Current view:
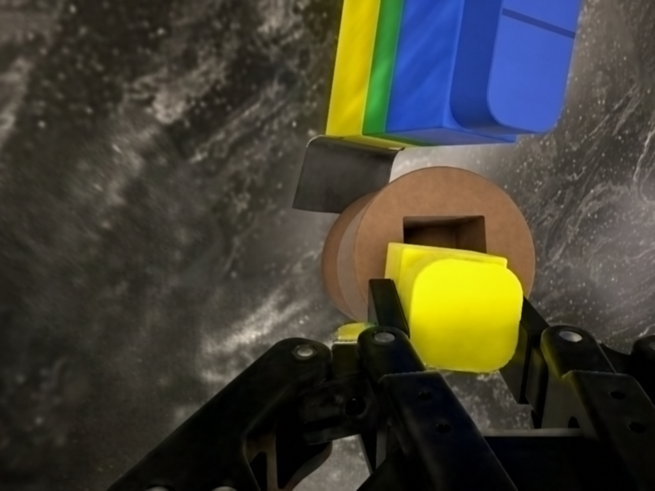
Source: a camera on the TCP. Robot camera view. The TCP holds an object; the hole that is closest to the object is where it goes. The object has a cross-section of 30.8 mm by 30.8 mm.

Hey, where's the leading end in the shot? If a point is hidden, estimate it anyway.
(426, 288)

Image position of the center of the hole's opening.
(446, 257)

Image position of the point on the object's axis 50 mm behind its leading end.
(460, 312)

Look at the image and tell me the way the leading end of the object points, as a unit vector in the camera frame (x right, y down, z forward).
[0.00, -0.05, 1.00]

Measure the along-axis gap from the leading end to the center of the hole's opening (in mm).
5.1 mm

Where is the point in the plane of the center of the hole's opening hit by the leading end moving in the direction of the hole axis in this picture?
(422, 289)

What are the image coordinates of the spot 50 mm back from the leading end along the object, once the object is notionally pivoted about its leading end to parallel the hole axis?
(479, 284)

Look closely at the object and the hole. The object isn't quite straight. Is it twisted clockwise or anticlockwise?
clockwise

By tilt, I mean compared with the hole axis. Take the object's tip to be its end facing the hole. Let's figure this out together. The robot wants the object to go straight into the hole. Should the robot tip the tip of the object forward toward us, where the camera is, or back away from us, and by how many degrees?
Forward toward us, 7 degrees.

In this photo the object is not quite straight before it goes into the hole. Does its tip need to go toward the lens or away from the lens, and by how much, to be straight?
Toward the lens, 7°

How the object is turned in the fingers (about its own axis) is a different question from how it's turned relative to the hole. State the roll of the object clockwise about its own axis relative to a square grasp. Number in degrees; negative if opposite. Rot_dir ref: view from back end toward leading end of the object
6

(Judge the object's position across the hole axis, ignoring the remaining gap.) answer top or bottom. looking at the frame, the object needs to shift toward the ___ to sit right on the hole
top

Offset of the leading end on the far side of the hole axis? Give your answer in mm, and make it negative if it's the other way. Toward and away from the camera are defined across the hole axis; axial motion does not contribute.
-11.2
